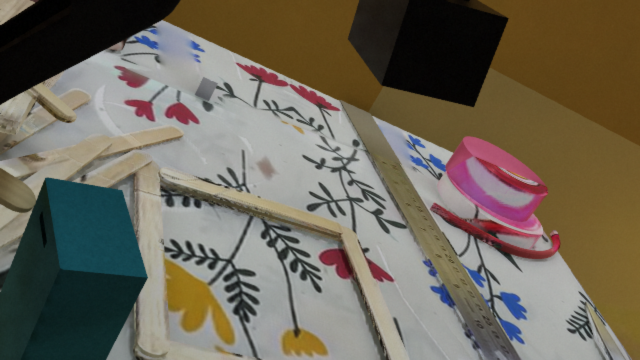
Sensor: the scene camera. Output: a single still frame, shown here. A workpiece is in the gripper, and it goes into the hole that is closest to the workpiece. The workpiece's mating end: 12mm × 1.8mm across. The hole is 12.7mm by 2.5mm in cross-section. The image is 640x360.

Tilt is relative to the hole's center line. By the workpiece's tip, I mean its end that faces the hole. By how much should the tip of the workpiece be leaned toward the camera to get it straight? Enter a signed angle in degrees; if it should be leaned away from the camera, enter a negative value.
-5°
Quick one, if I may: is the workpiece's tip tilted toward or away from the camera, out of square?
Toward
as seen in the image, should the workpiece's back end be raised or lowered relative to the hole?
it should be lowered.
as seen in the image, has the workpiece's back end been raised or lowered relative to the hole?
it's been raised.
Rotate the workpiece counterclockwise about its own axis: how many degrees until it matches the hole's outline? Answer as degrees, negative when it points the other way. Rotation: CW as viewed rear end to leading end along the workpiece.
0
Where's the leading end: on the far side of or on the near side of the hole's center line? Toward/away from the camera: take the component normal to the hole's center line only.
far side
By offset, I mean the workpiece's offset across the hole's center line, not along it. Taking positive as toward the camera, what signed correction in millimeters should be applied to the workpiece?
+5.5 mm
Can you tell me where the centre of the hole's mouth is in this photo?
(43, 229)
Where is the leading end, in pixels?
(33, 206)
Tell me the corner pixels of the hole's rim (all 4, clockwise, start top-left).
(42, 210), (46, 241), (43, 249), (39, 217)
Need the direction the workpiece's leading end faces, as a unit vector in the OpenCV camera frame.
[0.71, 0.56, 0.42]
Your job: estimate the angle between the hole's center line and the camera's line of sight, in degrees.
76
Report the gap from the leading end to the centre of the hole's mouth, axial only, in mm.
2.0
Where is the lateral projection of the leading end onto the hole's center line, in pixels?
(35, 228)
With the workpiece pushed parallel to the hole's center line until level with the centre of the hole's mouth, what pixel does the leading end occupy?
(41, 207)
